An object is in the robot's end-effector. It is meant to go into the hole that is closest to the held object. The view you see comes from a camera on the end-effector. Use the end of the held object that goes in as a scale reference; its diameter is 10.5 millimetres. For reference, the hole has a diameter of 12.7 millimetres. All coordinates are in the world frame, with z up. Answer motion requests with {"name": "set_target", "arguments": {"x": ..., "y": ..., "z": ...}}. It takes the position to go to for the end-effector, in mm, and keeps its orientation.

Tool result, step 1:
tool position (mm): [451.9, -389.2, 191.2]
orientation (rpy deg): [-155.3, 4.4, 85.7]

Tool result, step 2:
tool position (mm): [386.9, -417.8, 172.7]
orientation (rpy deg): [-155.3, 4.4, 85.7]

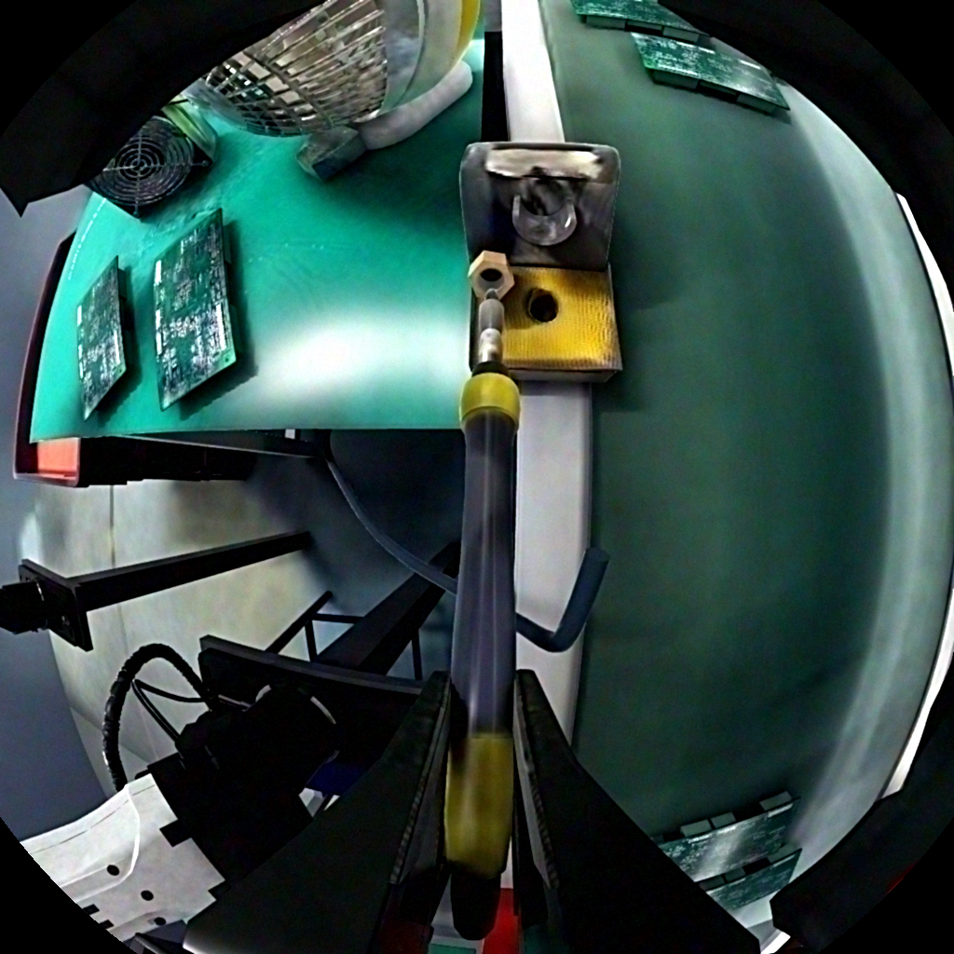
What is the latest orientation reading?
[-155.3, 4.4, 85.7]

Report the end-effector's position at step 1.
[451.9, -389.2, 191.2]

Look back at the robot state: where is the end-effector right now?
[386.9, -417.8, 172.7]
